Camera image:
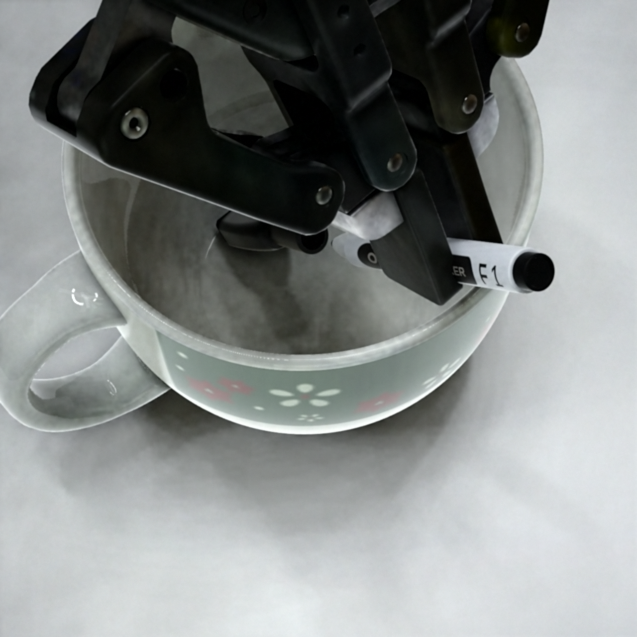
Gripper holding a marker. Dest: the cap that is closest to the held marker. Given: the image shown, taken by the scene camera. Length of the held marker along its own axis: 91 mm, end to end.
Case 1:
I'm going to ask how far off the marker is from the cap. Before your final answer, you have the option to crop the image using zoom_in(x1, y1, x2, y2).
zoom_in(230, 170, 380, 320)
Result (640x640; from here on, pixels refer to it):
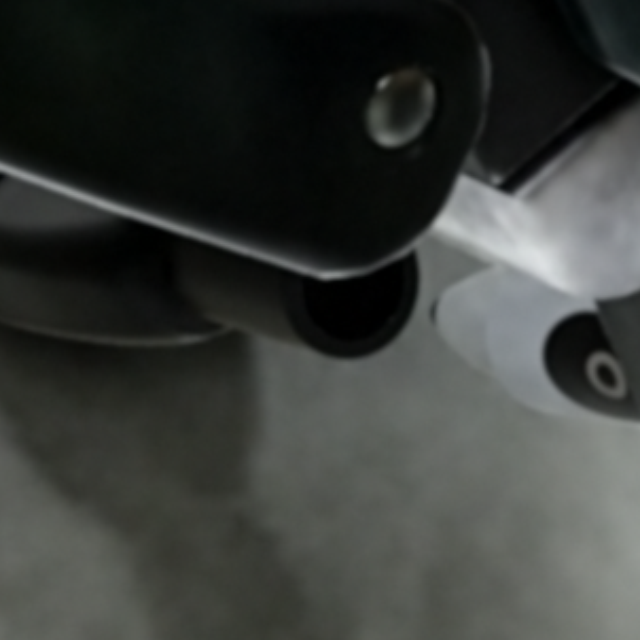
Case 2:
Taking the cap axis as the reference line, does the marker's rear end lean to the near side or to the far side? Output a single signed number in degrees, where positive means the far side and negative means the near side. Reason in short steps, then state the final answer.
If it were straight, the marker would be seen about 30° from end-on
It's seen about 29° from end-on
Its rear end leans 30 - 29 = 1° to the near side, so its leading end points to the far side
=> -1
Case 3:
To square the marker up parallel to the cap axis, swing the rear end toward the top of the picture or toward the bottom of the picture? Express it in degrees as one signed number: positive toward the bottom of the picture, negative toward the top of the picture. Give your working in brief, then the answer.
Leading end at [432, 311]
10 mm back along its center line: [510, 322]
If it were straight, that would be at [510, 333]
The difference has a component of 11.3 px toward the top of the picture
At about 16.45 px/mm, that's 11.3 / 16.45 = 0.7 mm
Its rear end leans asin(0.7 / 10) = 4° that way, so its leading end points toward the bottom of the picture
=> +4
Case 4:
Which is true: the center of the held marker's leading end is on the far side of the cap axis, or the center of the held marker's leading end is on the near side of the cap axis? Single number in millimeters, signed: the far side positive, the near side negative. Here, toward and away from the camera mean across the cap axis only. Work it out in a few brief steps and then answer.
Leading end at [432, 311], cap at [353, 284]
Gap along the axis ≈ 15.1 mm
Pushed straight in, it lands at [321, 278]
Its miss has a component of 32.6 px to the near side
Scale that way ≈ 13.51 px/mm
Offset = 32.6 / 13.51 = 2.4 mm
=> -2.4
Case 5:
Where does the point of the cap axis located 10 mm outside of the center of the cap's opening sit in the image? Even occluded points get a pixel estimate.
[427, 305]
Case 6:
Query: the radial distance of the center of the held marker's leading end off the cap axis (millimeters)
2.4
